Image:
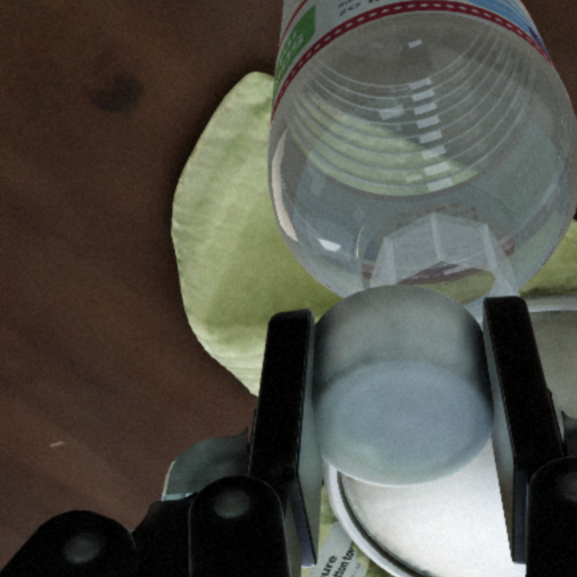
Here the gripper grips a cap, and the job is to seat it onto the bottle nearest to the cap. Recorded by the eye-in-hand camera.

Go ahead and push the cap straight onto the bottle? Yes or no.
No. Shift the cap 9 mm right and 5 mm closer to the camera. Then push it straight on.
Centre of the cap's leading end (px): [395, 355]
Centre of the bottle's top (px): [447, 314]
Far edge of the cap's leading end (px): [405, 420]
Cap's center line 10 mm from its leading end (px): [398, 396]
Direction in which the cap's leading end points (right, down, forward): [0.06, -0.58, 0.81]
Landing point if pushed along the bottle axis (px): [394, 343]
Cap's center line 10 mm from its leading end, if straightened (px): [399, 395]
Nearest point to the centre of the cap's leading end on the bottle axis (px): [449, 327]
